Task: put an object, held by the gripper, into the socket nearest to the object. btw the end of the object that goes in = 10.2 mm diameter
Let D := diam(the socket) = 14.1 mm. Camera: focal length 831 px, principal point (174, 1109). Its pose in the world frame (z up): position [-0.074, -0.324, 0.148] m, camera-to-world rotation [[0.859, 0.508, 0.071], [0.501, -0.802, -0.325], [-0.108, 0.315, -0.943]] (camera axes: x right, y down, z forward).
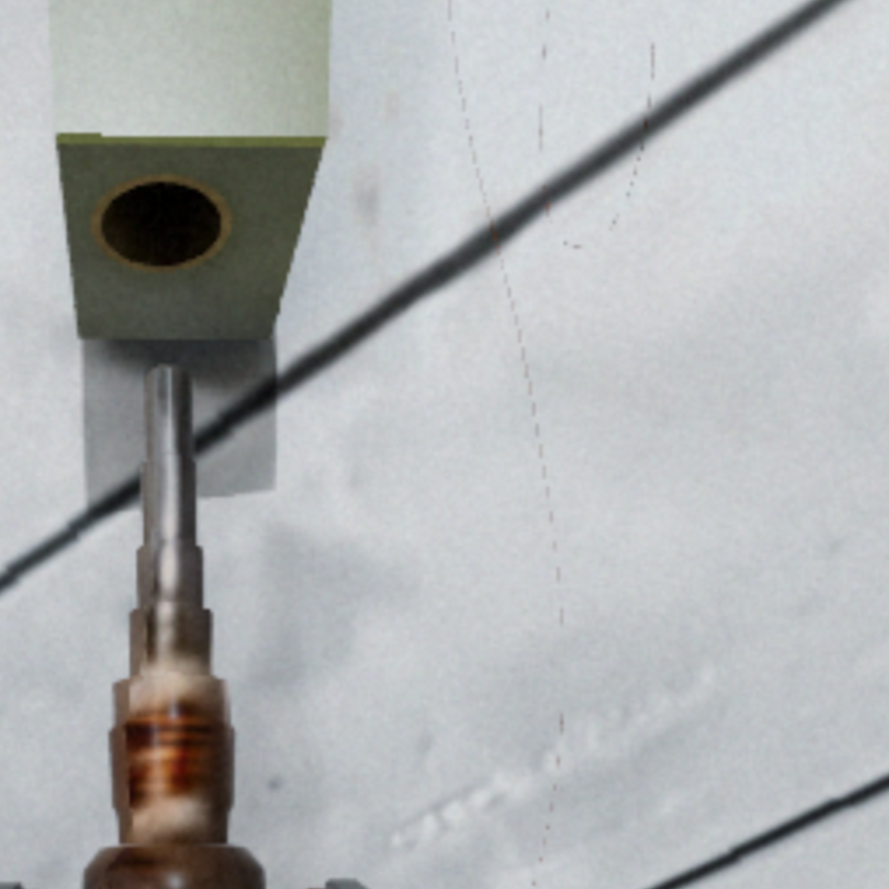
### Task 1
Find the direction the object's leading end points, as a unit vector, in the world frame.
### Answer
[-0.52, 0.86, -0.02]
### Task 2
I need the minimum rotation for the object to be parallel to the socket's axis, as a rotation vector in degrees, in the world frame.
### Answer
[1, 1, 0]
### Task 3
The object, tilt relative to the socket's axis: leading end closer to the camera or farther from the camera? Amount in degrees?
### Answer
farther, 1 degree
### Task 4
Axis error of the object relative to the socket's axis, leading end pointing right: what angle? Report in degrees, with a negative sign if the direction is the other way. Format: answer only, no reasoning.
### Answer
0
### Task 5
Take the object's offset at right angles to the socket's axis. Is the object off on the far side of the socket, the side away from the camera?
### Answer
No
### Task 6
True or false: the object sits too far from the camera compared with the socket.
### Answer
False
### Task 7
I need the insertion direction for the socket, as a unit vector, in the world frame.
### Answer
[-0.52, 0.85, 0.00]
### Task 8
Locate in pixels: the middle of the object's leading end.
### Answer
(168, 374)
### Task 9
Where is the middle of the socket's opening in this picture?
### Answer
(161, 227)
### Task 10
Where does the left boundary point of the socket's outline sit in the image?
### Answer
(101, 228)
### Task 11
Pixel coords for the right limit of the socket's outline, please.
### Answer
(221, 225)
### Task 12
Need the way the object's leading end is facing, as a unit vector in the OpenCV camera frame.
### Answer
[-0.01, -0.96, -0.30]
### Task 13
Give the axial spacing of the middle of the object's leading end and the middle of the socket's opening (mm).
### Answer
17 mm
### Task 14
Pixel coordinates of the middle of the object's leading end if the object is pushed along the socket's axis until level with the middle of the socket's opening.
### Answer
(164, 184)
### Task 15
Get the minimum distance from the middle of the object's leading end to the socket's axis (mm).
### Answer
7 mm
